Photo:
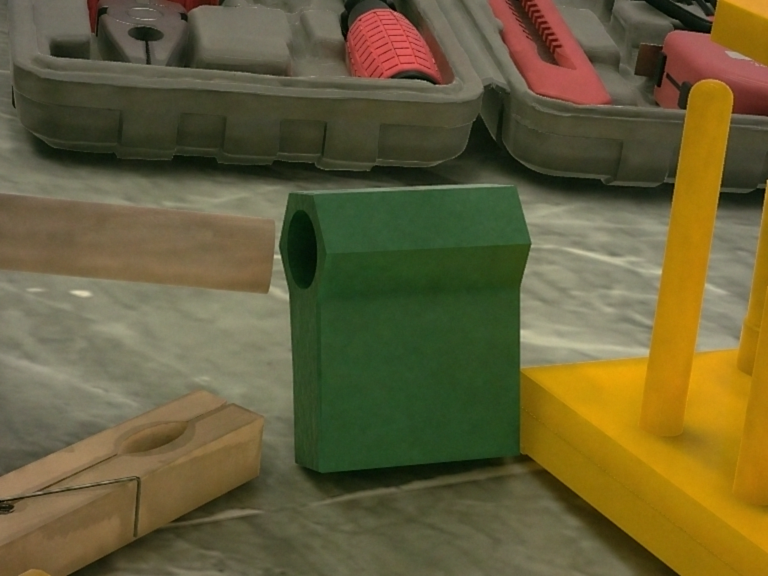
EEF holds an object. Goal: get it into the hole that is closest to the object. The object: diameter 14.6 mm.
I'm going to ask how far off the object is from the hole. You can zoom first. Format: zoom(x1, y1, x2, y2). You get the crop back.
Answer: zoom(0, 120, 390, 510)
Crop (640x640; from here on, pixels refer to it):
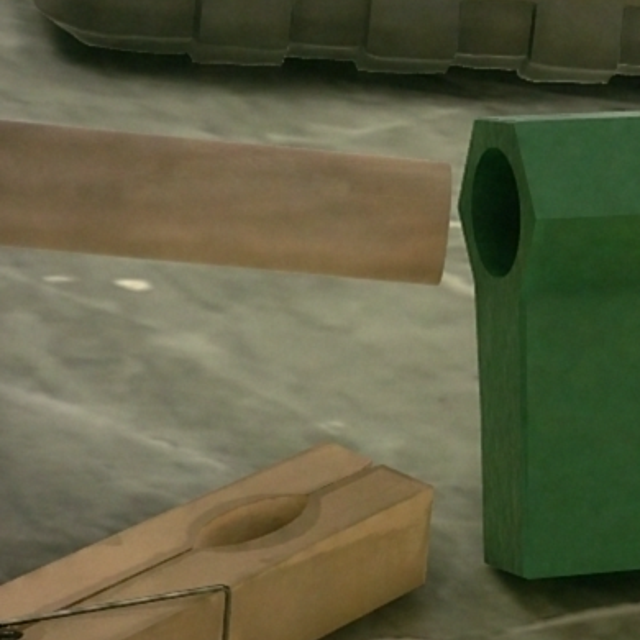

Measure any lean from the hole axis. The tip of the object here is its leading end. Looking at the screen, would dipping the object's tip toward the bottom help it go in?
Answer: No

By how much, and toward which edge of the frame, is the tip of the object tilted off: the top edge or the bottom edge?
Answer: 8° toward the bottom edge

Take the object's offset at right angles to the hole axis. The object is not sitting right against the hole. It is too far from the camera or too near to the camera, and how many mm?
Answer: Too far from the camera, by 3 mm.

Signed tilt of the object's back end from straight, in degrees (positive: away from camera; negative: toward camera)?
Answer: +17°

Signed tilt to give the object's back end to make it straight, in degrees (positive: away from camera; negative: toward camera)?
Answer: -17°
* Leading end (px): (444, 224)
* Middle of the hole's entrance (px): (495, 212)
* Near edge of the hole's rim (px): (520, 211)
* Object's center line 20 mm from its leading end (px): (274, 208)
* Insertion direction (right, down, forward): [0.91, -0.05, 0.40]
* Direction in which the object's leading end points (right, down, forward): [0.99, 0.09, 0.12]
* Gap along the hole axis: 0.5 cm
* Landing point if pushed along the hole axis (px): (487, 222)
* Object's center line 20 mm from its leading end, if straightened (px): (283, 232)
